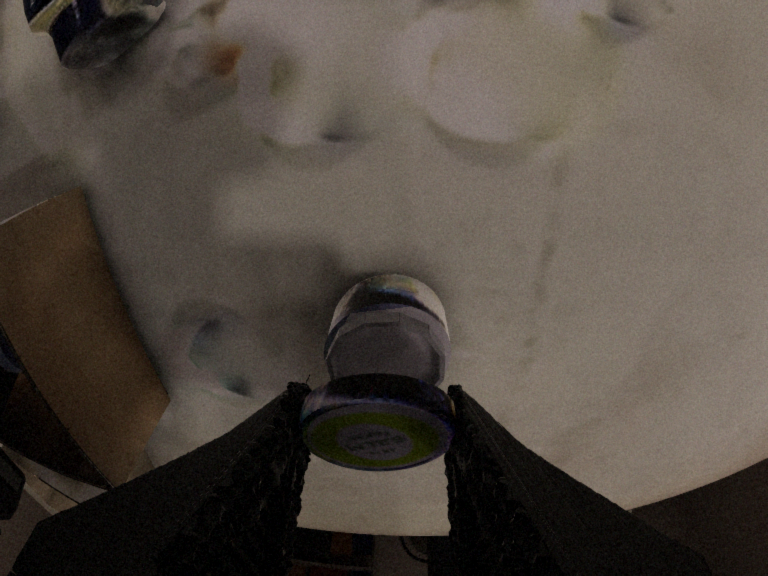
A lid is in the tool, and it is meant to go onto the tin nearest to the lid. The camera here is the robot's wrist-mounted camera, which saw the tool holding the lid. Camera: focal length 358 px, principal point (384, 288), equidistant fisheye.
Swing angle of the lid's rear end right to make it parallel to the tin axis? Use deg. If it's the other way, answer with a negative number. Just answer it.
-1
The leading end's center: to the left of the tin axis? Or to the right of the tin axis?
left
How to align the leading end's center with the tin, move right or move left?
right
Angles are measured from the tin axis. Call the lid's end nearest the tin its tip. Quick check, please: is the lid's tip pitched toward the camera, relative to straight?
Yes
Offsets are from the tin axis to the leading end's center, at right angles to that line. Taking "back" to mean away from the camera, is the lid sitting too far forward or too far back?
too far back
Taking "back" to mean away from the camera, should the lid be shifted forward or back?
forward
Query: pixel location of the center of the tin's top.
(385, 370)
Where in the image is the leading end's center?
(377, 420)
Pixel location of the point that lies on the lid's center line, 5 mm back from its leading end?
(376, 436)
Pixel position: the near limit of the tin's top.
(389, 321)
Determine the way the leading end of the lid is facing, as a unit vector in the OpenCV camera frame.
[0.02, -0.62, 0.79]
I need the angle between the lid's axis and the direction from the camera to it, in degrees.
59°
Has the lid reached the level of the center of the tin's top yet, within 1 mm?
no
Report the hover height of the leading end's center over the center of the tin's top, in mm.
17.0 mm
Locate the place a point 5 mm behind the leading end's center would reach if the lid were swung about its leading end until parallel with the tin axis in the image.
(375, 434)
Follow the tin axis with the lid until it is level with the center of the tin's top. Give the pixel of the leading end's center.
(380, 376)
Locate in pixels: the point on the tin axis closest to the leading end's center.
(383, 414)
